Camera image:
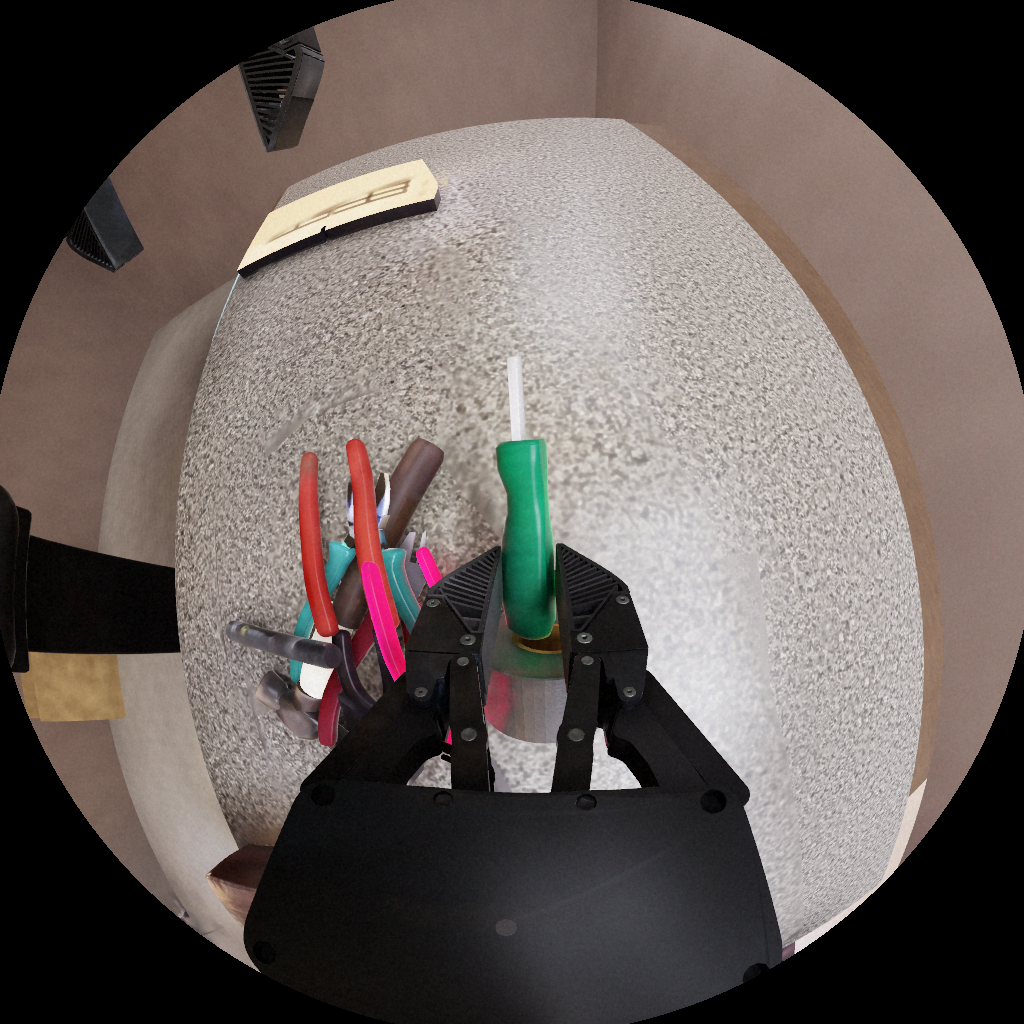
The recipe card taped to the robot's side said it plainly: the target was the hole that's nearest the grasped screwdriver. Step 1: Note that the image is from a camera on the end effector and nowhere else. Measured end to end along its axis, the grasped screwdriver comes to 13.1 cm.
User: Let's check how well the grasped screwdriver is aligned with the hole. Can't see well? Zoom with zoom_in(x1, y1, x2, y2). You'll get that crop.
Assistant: zoom_in(400, 470, 650, 720)
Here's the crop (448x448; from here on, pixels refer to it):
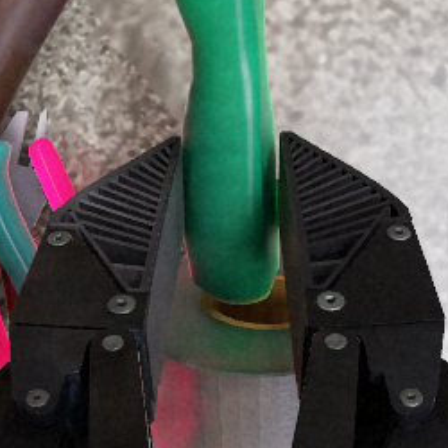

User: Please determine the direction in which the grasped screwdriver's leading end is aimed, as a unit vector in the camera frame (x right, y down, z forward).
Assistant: [0.07, 0.97, 0.22]

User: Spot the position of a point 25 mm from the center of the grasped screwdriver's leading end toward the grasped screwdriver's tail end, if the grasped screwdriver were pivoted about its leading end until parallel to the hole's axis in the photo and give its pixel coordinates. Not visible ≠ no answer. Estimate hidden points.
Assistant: (236, 212)

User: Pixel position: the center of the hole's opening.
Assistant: (263, 300)

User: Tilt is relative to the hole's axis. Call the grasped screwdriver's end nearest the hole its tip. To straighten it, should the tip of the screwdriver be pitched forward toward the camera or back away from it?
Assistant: The tip should be pitched forward toward the camera.

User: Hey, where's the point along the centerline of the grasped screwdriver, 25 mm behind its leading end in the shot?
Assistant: (235, 214)

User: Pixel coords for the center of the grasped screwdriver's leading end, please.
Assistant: (239, 294)

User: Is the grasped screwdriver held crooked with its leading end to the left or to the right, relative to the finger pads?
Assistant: right

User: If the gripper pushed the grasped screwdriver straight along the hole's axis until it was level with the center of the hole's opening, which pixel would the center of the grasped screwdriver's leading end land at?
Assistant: (240, 300)

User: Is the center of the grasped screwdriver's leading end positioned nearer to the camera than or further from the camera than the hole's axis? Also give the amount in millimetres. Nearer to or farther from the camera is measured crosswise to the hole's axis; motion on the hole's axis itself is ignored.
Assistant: 0.2 mm further

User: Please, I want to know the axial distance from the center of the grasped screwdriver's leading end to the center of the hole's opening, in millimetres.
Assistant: 2.1

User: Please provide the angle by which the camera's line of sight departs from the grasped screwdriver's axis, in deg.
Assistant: 58

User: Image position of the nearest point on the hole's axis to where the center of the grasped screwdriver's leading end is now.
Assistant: (263, 293)
